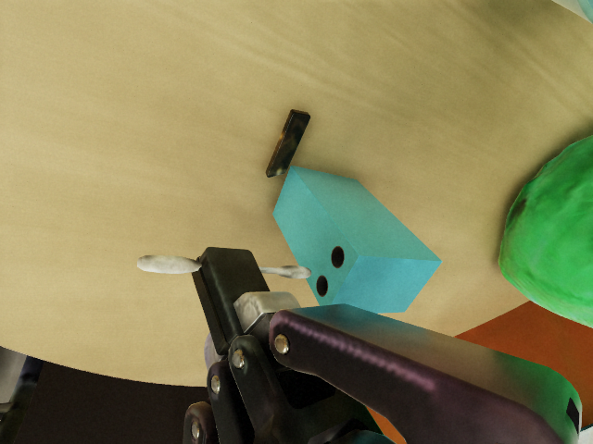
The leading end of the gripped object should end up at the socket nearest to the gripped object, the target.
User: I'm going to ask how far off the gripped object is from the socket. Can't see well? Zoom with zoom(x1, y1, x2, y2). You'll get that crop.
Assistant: zoom(240, 210, 340, 310)
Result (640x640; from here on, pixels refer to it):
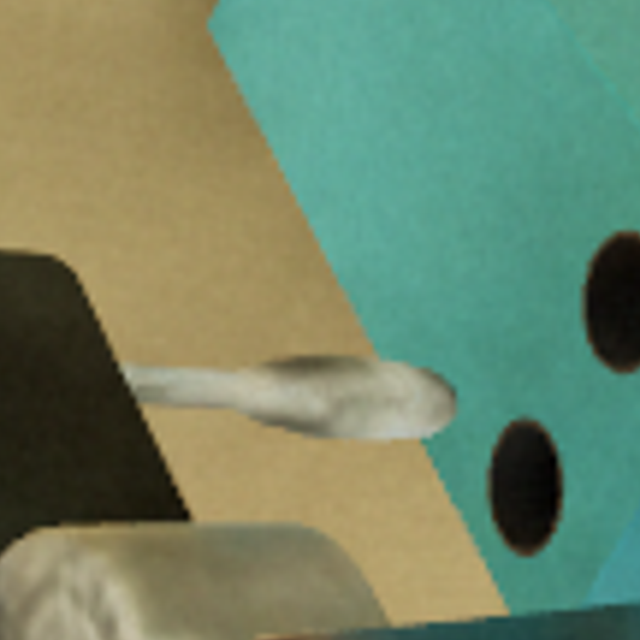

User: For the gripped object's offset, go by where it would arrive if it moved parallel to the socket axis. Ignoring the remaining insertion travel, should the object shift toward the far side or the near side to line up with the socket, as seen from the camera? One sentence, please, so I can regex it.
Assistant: It should shift toward the near side.

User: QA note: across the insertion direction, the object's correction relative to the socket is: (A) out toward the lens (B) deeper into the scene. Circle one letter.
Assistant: A

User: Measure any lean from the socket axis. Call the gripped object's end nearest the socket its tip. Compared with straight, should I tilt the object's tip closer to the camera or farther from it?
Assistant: Closer to the camera.

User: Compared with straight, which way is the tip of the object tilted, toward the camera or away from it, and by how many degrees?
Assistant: Away from the camera, 15°

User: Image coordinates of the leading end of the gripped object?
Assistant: [448, 403]

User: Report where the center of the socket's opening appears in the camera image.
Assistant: [524, 486]

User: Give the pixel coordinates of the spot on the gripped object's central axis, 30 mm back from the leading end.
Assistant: [147, 385]

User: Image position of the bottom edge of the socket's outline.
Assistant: [524, 550]

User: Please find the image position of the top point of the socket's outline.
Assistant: [525, 423]

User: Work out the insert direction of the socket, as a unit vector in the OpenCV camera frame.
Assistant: [0.87, 0.11, 0.48]

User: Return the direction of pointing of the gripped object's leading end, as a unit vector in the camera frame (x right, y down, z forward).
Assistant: [0.72, 0.16, 0.68]

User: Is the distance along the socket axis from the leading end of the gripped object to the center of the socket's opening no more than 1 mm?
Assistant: No

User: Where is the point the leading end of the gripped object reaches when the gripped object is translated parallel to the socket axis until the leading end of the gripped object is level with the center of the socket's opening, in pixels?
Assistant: [513, 405]
